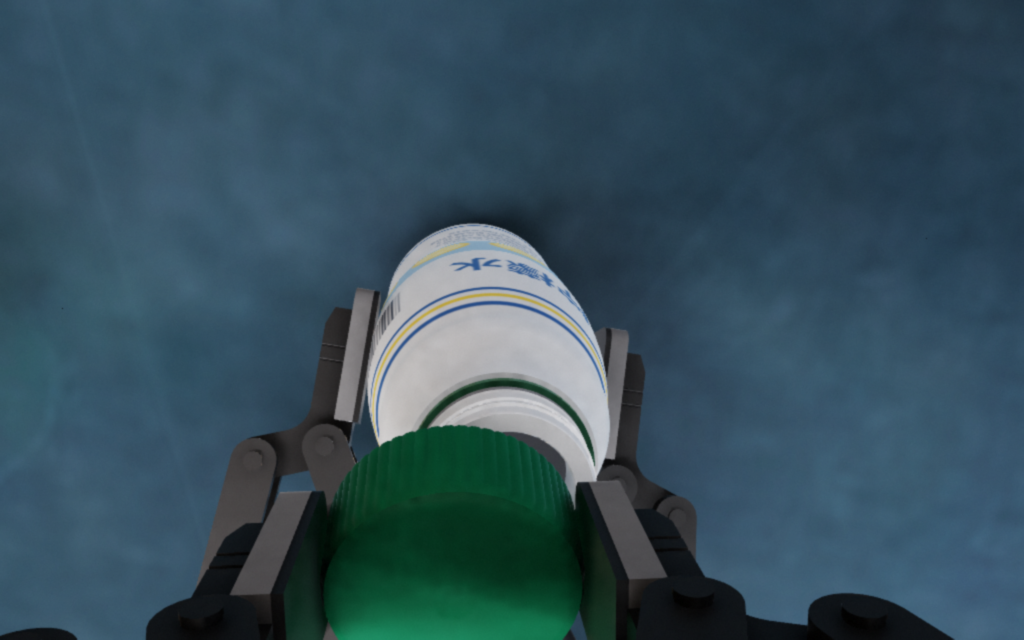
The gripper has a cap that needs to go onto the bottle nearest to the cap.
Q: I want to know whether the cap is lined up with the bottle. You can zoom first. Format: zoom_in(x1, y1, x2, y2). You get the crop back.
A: zoom_in(200, 200, 640, 640)
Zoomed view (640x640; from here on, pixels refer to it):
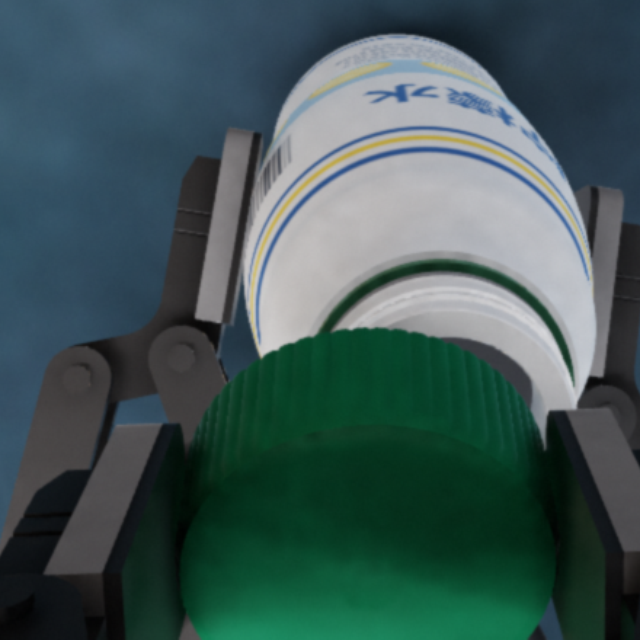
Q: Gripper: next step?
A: Swing the cap's back end 15° toward the camera, pivoting on its leading end. Move the cap 10.2 mm right and 2.5 mm away from the camera. Then push it straight on.
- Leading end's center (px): (367, 476)
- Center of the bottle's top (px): (446, 433)
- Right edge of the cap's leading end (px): (545, 458)
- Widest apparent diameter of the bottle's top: 265 px
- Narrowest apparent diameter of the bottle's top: 245 px
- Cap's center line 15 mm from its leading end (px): (369, 567)
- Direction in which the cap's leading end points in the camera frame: [-0.07, -0.45, 0.89]
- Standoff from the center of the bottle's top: 15.6 mm
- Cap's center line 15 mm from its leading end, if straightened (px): (369, 536)
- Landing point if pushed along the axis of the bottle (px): (366, 425)
